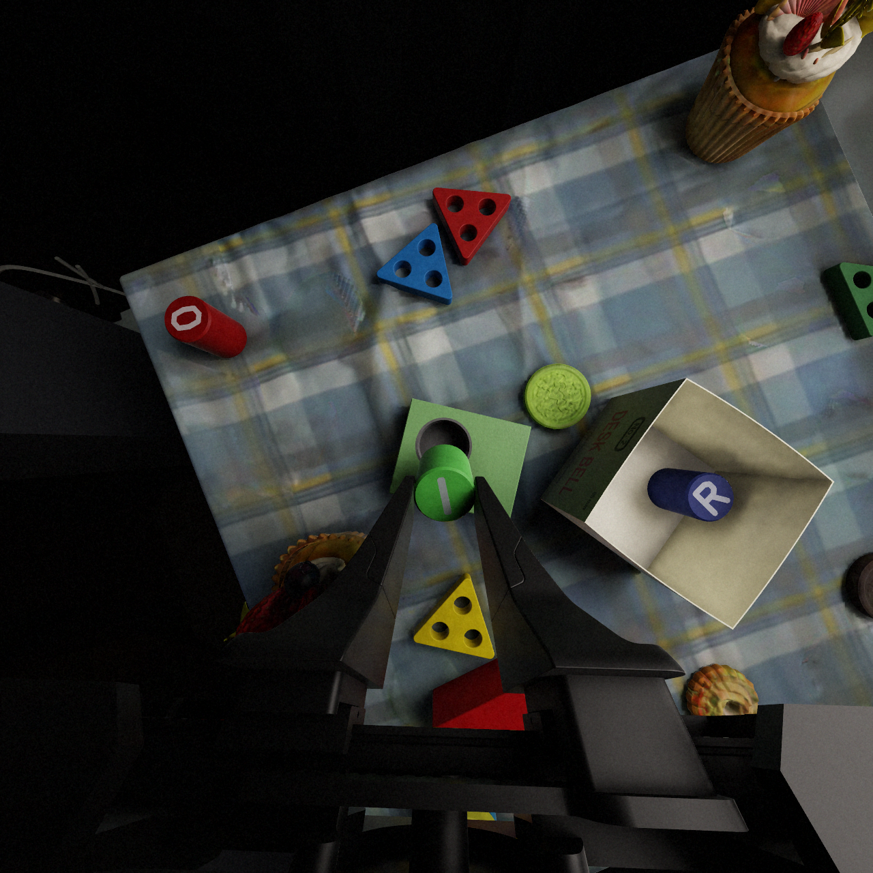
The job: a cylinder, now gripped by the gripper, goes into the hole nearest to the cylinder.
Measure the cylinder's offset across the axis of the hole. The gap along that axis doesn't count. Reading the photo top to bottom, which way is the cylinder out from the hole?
Toward the bottom
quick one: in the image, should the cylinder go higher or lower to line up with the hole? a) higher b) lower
a
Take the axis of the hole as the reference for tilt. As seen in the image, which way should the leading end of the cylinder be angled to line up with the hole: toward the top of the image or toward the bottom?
bottom
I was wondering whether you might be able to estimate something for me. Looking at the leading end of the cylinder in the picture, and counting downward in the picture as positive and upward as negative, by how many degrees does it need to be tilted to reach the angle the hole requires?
+20°
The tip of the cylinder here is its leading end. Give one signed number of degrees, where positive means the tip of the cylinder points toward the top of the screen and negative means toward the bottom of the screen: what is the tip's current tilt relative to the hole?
20
